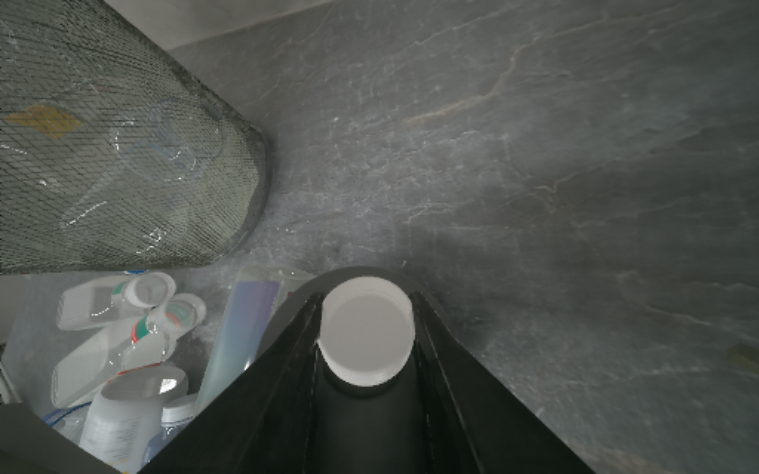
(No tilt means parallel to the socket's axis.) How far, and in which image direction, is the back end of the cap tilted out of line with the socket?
5° to the left
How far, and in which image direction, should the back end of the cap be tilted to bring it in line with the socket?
5° to the right
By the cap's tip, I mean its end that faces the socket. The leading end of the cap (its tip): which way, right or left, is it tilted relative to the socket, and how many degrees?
Right, 5°
